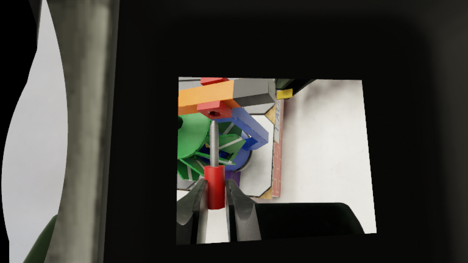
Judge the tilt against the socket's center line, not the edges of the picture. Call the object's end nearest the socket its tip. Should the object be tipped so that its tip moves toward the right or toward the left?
Its tip should move toward the right.

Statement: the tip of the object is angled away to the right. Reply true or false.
false

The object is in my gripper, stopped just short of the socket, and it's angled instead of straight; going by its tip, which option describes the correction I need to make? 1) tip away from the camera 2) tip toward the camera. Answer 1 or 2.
1

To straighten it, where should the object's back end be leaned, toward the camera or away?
It should be leaned toward the camera.

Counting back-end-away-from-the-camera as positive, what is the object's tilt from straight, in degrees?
15 degrees
